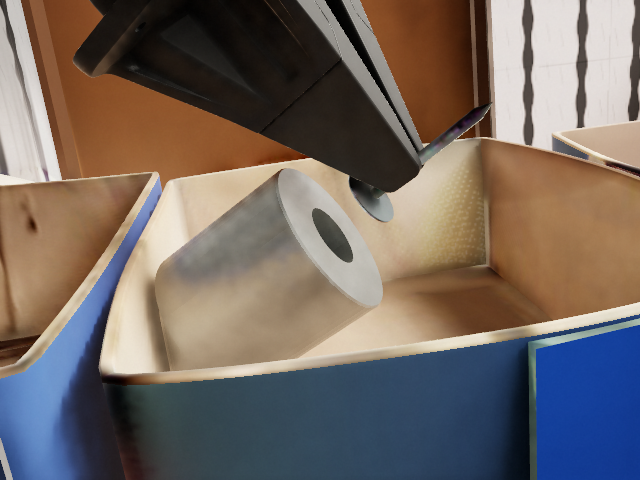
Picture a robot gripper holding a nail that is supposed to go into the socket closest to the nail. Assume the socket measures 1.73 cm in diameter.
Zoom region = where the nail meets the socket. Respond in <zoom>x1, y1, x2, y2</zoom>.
<zoom>250, 50, 520, 320</zoom>
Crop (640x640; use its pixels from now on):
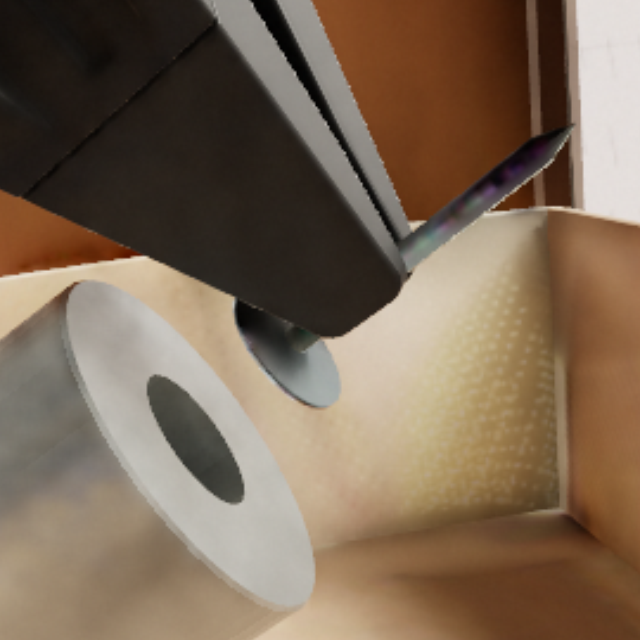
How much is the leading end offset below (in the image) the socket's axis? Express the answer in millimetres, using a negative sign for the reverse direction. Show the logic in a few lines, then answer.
Leading end at (278, 354), socket at (196, 438)
Gap along the axis ≈ 12.5 mm
Pushed straight in, it lands at (190, 417)
Its miss has a component of 20.9 px up in the image
Scale that way ≈ 8.95 px/mm
Offset = 20.9 / 8.95 = 2.3 mm
Answer: -2.3
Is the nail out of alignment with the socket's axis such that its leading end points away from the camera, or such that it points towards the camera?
away
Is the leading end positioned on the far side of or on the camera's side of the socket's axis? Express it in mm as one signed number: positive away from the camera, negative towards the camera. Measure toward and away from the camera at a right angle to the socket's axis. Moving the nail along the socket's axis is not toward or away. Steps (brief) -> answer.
Leading end at (278, 354), socket at (196, 438)
Gap along the axis ≈ 12.5 mm
Pushed straight in, it lands at (190, 417)
Its miss has a component of 7.8 px away from the camera
Scale that way ≈ 2.81 px/mm
Offset = 7.8 / 2.81 = 2.8 mm
Answer: +2.8
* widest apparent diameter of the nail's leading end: 146 px
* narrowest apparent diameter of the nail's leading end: 64 px
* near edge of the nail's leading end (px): (251, 373)
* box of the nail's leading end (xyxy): [226, 294, 328, 415]
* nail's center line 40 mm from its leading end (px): (569, 123)
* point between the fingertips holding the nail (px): (373, 306)
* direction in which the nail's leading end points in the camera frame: [-0.67, 0.53, 0.52]
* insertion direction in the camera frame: [-0.77, 0.55, 0.33]
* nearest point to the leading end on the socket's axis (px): (285, 375)
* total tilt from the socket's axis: 12°
